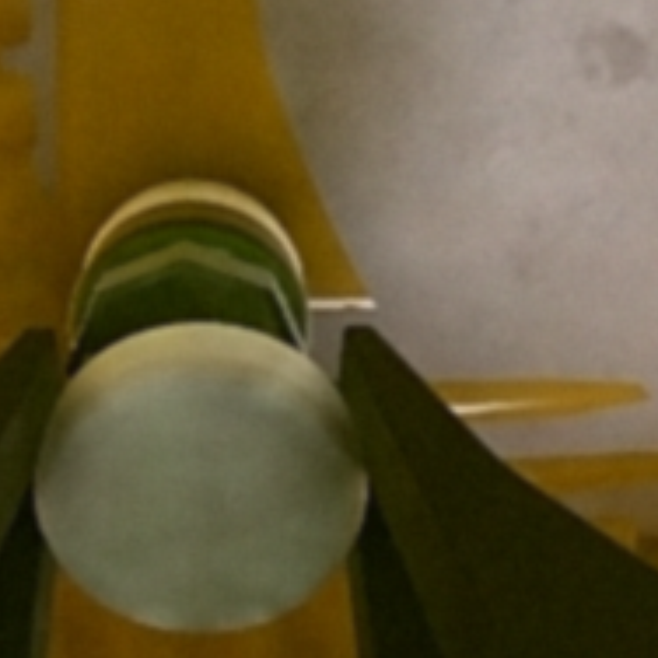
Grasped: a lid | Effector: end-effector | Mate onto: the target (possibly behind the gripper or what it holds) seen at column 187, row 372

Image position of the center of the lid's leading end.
(201,464)
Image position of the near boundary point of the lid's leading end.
(206,321)
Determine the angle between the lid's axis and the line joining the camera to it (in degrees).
30 degrees
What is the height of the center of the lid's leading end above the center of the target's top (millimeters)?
11 mm
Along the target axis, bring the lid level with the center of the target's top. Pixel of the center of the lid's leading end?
(202,414)
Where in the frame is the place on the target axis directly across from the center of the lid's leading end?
(184,419)
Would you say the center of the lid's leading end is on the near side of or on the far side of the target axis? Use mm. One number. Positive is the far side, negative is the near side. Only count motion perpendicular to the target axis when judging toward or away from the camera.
5
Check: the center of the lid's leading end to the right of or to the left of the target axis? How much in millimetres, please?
right, 2 mm
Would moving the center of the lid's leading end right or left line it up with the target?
left
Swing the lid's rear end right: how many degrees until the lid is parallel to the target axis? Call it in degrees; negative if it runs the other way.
0
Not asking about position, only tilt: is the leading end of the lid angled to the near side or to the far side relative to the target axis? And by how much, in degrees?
0 degrees
